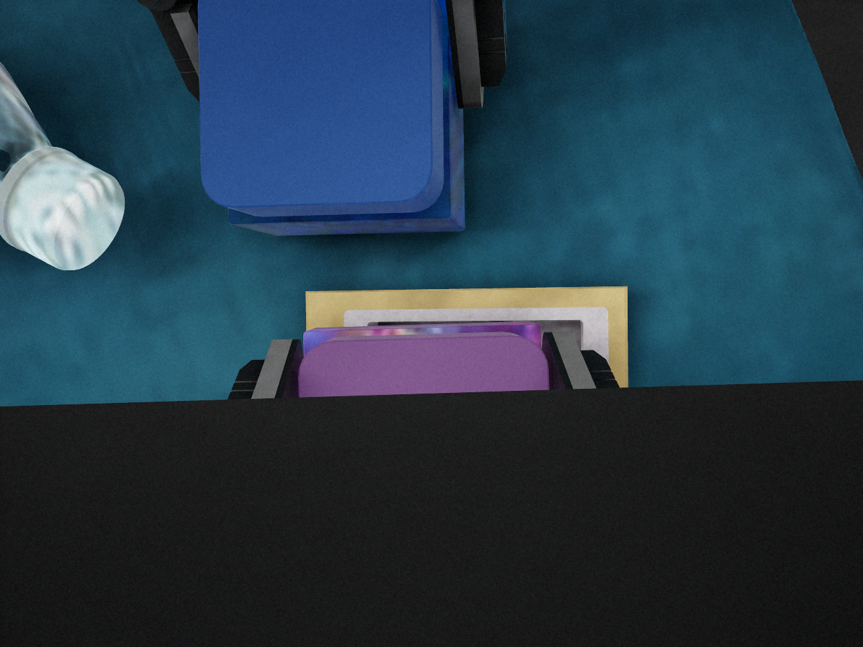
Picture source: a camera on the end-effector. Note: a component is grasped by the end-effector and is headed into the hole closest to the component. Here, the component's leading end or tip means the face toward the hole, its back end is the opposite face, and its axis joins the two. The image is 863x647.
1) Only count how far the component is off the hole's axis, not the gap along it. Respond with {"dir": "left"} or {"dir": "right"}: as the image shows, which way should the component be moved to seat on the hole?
{"dir": "right"}
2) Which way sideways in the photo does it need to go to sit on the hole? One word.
right
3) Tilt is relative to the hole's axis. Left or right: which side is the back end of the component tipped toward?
Right
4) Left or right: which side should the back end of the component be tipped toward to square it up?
Left
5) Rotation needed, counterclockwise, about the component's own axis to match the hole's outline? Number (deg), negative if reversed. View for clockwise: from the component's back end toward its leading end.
-0.9
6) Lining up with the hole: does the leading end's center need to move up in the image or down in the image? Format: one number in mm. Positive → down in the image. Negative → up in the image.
-0.4
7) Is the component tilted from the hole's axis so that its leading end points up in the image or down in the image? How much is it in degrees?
Up, 0.3°
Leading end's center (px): (423, 379)
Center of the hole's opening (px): (473, 376)
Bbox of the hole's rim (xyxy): [366, 319, 584, 433]
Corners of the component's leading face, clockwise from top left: (312, 327), (531, 321), (534, 431), (315, 437)
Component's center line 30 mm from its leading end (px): (423, 391)
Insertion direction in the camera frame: [0.14, -0.02, 0.99]
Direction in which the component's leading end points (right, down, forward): [-0.01, -0.03, 1.00]
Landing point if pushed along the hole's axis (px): (427, 377)
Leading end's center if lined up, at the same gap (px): (471, 378)
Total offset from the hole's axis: 13.5 mm
